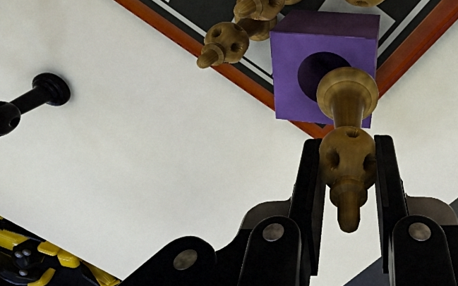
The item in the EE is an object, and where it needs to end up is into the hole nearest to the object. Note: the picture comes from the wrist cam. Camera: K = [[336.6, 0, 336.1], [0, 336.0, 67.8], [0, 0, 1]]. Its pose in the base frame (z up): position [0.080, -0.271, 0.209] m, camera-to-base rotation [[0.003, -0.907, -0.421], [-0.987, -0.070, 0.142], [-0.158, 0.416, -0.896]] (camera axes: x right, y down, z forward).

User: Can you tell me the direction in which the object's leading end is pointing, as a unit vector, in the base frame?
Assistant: [0.07, 0.14, -0.99]
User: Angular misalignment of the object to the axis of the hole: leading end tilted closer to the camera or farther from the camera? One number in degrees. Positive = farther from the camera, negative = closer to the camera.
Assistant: -2
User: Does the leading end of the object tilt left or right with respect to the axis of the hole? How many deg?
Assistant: Left, 9°
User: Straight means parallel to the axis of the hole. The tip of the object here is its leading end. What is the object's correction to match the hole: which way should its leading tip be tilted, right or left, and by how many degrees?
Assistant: Right, 9 degrees
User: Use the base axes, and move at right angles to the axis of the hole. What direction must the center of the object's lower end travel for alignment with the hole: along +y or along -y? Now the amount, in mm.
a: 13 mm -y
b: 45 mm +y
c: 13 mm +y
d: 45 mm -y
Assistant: c
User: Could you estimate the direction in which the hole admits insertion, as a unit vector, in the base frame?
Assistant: [0.00, 0.00, -1.00]
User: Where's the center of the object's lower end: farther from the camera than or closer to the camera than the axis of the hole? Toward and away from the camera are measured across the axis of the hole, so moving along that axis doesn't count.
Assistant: Closer
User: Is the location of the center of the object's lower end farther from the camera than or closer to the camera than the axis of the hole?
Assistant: Closer
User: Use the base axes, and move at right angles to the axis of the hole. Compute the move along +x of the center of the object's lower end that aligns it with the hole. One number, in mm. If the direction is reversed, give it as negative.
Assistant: -4
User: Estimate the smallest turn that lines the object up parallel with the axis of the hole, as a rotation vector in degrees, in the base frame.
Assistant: [-8, 4, 0]
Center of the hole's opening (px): x=326, y=79
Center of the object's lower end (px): x=347, y=91
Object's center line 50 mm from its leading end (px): x=348, y=177
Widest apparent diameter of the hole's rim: 59 px
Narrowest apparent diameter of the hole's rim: 52 px
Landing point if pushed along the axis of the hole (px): x=352, y=73
